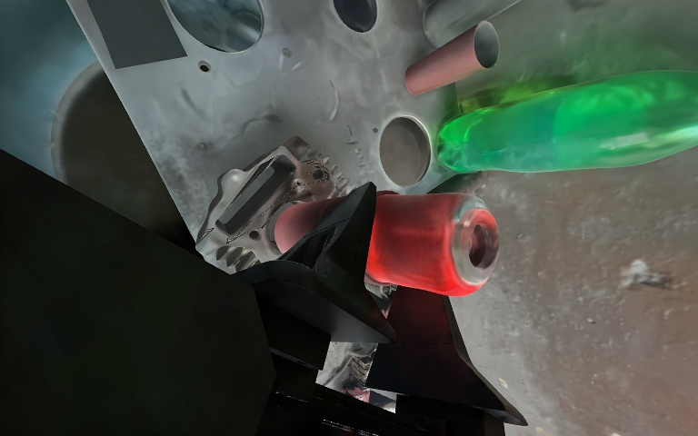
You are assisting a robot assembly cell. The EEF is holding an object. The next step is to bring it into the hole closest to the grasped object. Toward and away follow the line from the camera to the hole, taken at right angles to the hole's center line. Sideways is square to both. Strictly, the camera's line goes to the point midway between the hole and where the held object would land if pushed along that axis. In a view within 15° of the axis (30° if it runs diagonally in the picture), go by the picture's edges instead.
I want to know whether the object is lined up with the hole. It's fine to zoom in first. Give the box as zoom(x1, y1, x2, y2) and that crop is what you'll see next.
zoom(220, 156, 500, 436)
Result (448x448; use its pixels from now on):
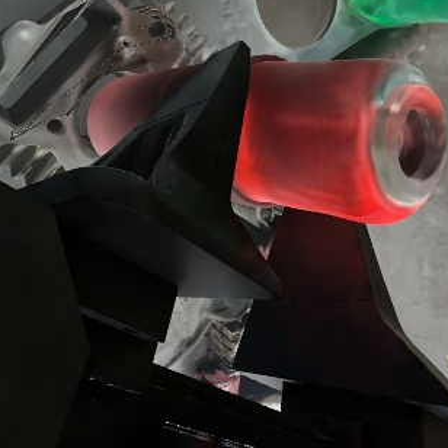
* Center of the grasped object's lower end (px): [132, 121]
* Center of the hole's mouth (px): [125, 118]
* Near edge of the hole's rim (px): [84, 97]
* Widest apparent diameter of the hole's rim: 93 px
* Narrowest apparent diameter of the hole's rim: 86 px
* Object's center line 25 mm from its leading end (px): [157, 123]
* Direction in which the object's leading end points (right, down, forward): [-0.59, 0.02, 0.80]
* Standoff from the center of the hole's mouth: 9.3 mm
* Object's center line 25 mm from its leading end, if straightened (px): [151, 131]
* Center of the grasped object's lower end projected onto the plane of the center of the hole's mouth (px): [126, 118]
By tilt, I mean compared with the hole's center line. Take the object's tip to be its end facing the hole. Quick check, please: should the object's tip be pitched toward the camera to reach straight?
No
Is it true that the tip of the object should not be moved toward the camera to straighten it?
Yes
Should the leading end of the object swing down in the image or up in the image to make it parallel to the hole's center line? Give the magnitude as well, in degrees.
9.9° up
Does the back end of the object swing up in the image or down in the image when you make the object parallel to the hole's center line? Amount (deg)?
9.9° down
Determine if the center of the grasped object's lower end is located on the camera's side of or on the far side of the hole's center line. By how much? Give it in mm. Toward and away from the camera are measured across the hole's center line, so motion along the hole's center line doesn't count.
0.5 mm to the far side
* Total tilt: 10.1°
